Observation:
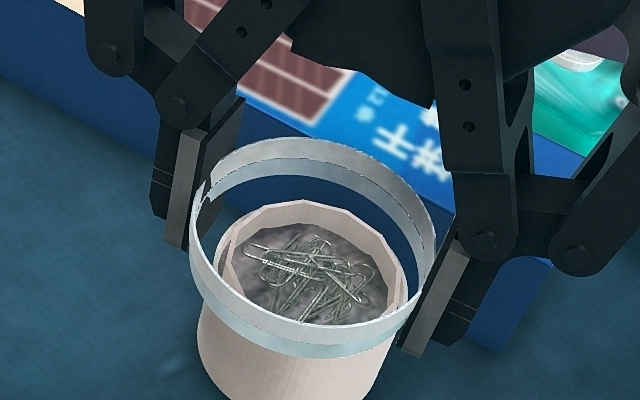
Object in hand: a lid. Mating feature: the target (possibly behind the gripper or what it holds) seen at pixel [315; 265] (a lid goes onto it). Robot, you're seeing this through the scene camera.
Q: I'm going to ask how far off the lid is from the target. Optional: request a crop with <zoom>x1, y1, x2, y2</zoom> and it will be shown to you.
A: <zoom>70, 10, 460, 400</zoom>
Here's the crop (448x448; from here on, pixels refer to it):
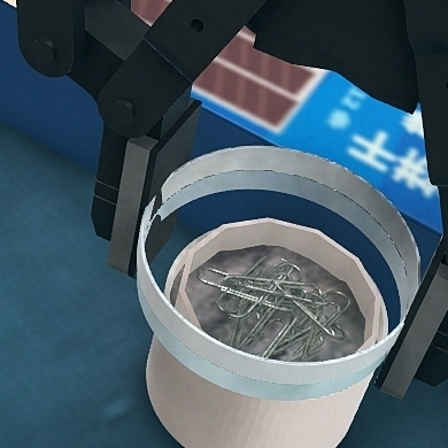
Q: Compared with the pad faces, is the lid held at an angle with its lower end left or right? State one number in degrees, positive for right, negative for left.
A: -1
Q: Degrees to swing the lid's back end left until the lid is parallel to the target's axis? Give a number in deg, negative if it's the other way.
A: -1
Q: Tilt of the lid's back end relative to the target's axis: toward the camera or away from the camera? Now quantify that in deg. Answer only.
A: Toward, 2°
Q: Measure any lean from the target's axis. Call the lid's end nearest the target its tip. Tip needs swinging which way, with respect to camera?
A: Toward the camera.
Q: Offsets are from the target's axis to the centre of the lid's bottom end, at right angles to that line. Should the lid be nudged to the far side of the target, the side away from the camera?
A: Yes
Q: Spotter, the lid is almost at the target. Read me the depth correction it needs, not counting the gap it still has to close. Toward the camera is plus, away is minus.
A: -23 mm
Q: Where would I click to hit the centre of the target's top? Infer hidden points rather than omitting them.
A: [282, 293]
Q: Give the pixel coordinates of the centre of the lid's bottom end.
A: [271, 286]
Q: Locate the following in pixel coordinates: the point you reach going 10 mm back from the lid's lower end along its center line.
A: [280, 256]
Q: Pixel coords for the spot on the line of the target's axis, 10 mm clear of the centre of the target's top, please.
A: [291, 266]
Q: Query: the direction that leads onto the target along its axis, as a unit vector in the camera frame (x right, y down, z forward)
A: [-0.22, 0.68, 0.70]
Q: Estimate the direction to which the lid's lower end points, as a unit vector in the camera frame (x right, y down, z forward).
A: [-0.20, 0.66, 0.72]
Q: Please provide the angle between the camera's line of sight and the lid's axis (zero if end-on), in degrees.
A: 40°
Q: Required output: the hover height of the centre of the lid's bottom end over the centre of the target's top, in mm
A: 27 mm
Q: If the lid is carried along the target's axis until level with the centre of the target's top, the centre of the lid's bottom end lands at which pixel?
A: [246, 361]
